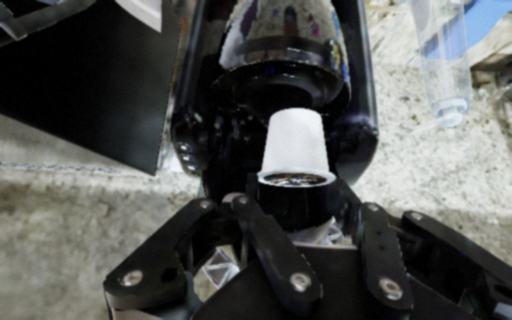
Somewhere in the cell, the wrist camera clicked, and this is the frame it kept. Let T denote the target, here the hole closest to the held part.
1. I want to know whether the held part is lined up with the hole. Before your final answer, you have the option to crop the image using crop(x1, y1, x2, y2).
crop(220, 40, 380, 200)
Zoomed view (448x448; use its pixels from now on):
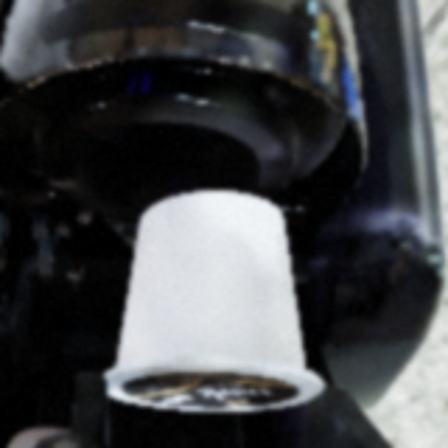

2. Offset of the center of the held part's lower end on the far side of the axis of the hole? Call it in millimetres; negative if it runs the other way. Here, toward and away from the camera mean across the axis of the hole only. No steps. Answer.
8.2

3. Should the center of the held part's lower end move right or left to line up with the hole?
Left

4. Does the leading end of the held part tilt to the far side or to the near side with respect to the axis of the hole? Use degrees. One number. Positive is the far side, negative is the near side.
2
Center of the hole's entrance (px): (163, 173)
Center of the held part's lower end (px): (210, 224)
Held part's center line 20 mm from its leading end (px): (210, 299)
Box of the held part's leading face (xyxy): [139, 191, 283, 252]
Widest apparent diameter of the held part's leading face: 144 px
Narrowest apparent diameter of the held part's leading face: 62 px
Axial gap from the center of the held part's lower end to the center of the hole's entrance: 9.9 mm
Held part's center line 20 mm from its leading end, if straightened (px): (208, 300)
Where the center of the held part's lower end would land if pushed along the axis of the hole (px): (211, 189)
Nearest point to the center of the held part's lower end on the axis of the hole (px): (161, 210)
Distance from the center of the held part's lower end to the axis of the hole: 14.8 mm
